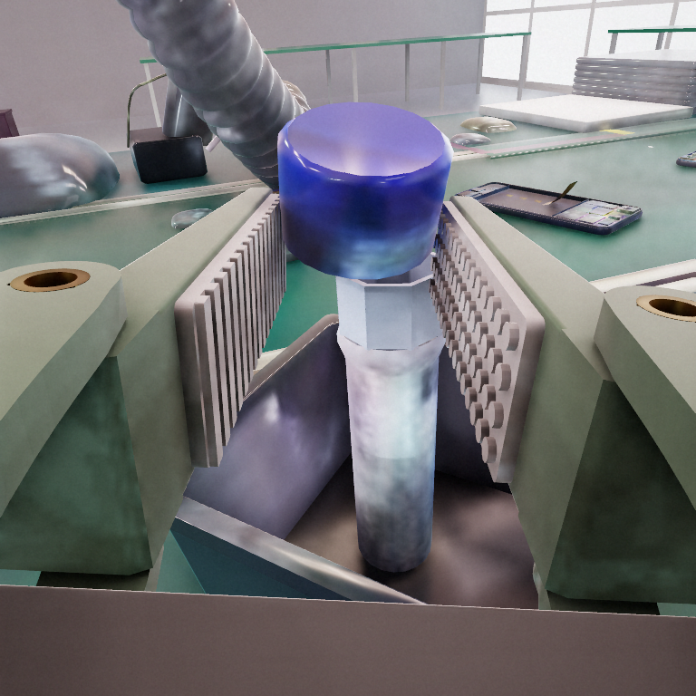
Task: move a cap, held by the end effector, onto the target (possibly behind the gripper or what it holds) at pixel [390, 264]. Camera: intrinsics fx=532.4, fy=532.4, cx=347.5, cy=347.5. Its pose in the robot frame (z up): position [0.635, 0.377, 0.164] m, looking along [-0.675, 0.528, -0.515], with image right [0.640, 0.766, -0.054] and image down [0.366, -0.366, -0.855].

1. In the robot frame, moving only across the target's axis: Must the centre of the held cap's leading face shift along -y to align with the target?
No

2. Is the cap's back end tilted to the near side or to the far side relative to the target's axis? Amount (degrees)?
Near side, 16°

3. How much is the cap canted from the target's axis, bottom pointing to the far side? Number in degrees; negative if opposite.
16

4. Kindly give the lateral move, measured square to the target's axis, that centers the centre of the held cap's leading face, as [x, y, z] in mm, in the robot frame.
[-4.9, 14.3, 0.0]

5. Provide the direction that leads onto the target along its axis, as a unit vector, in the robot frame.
[0.00, 0.00, -1.00]

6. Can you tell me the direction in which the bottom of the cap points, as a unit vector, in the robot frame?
[-0.28, 0.09, -0.95]

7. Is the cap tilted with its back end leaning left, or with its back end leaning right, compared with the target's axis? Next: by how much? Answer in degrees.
Right, 7°

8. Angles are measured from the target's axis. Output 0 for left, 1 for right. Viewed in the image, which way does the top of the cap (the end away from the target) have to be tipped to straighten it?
0

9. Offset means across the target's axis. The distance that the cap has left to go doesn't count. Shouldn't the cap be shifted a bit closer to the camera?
No

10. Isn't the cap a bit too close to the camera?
Yes

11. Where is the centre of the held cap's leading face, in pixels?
x=358, y=229

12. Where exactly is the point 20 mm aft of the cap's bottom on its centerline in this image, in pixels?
x=365, y=143

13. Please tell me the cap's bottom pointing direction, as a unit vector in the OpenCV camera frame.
[-0.06, 0.68, 0.73]

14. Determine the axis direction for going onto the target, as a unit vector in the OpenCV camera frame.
[0.05, 0.86, 0.52]

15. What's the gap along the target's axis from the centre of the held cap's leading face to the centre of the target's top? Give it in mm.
14 mm

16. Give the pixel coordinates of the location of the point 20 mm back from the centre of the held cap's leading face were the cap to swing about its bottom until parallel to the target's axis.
x=353, y=134

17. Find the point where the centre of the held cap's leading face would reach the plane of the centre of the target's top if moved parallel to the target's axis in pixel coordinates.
x=360, y=286
